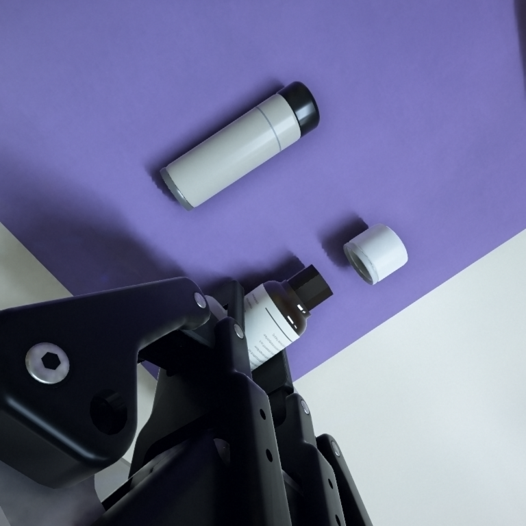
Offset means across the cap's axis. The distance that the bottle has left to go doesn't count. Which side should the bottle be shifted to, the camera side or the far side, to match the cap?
The far side, 2.9 mm.
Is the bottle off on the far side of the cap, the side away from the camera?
No
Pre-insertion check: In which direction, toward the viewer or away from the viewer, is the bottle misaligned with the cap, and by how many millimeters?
Toward the viewer, 2.9 mm
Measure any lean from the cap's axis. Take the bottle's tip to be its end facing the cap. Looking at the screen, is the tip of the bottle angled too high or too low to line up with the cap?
Too high
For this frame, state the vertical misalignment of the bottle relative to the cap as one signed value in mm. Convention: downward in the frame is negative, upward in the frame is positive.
+3.7 mm
